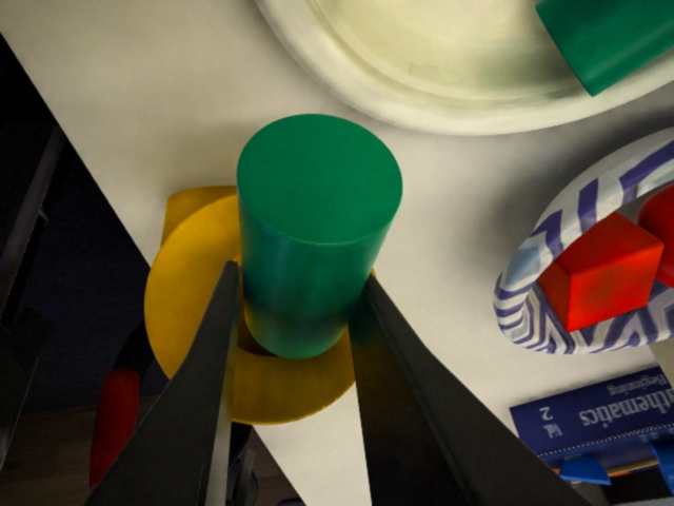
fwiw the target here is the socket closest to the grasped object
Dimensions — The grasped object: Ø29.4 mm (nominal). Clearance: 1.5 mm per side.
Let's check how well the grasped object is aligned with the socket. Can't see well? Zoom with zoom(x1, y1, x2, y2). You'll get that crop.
zoom(130, 90, 460, 420)
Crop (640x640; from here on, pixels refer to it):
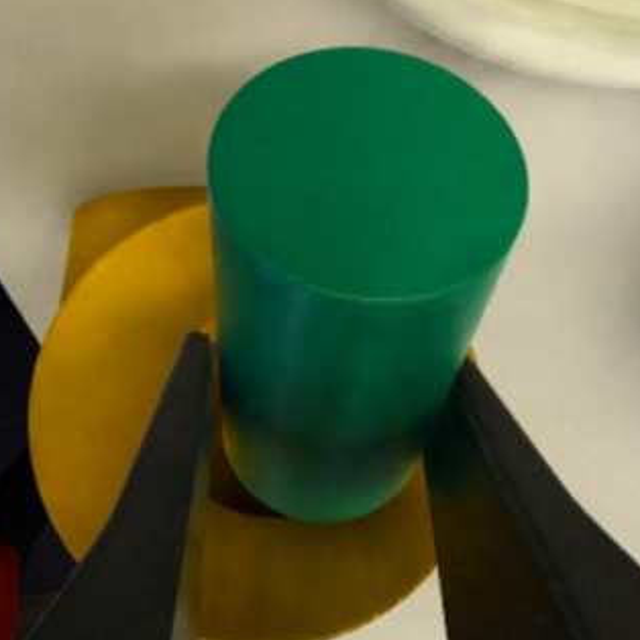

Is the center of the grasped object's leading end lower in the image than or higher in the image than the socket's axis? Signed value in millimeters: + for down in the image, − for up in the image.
+3

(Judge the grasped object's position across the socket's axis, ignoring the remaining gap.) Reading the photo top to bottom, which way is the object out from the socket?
Toward the bottom

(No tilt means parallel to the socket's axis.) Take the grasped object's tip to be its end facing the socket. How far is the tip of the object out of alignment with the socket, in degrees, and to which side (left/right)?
7.3 degrees, right

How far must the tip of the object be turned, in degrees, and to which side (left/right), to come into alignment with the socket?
7.3 degrees, left

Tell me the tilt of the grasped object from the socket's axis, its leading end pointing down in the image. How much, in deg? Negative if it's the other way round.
+12.9
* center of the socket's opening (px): (273, 407)
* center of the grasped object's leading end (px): (324, 424)
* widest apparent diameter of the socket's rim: 216 px
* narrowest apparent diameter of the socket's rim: 211 px
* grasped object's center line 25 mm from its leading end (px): (339, 343)
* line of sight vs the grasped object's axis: 23.6 degrees
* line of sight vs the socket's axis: 13.9 degrees

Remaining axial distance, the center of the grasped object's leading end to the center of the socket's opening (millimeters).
Hard to tell from nearly end-on: probably 0 to 11 mm. A side view would settle it.
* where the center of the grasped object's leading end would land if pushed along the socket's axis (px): (318, 430)
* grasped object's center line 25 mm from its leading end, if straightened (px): (365, 388)
